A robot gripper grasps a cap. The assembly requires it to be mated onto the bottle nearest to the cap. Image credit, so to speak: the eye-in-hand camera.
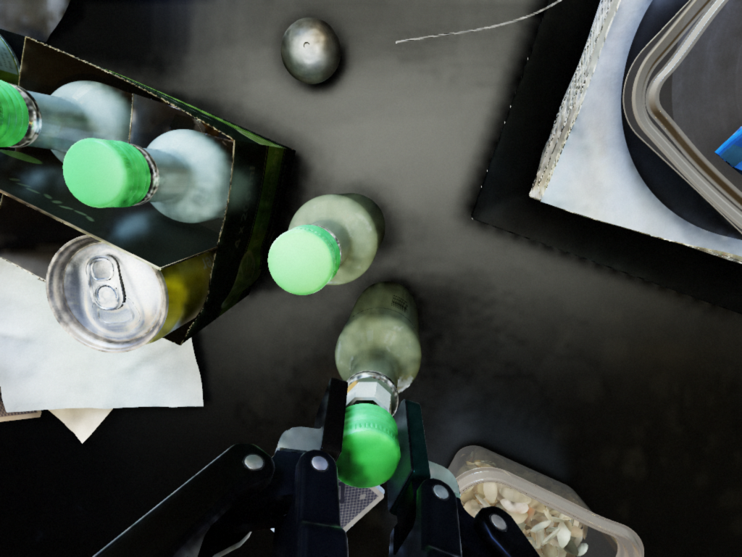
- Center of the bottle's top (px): (365, 419)
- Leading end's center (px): (363, 430)
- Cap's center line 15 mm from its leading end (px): (364, 456)
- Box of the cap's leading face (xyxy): [330, 401, 396, 457]
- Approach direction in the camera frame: [0.09, -0.20, 0.98]
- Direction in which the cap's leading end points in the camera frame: [-0.05, -0.30, 0.95]
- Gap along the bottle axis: 8.3 mm
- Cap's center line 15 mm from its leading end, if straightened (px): (359, 453)
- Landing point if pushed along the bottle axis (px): (365, 418)
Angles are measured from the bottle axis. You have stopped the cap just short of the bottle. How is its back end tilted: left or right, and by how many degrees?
Right, 9°
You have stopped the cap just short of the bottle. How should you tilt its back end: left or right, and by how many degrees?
Left, 9°
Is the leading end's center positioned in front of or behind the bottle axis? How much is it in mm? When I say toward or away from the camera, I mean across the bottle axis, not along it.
In front, 0.1 mm
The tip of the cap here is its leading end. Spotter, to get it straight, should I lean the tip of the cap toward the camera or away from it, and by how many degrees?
Away from the camera, 4°
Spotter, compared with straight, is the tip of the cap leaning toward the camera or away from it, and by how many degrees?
Toward the camera, 4°
